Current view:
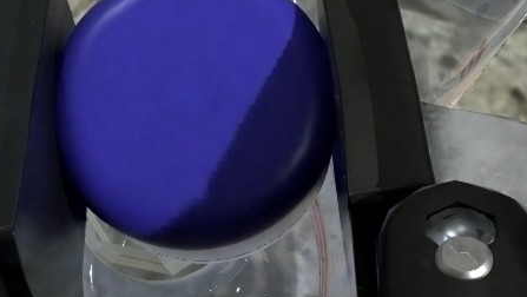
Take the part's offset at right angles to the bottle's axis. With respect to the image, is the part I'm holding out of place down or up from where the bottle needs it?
up

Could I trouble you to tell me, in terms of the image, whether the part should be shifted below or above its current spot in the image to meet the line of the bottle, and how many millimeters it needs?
Below, 1.1 mm

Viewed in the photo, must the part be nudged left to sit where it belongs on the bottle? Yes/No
Yes

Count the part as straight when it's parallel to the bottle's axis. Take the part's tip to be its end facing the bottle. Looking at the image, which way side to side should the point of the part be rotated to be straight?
Left

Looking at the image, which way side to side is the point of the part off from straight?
Right
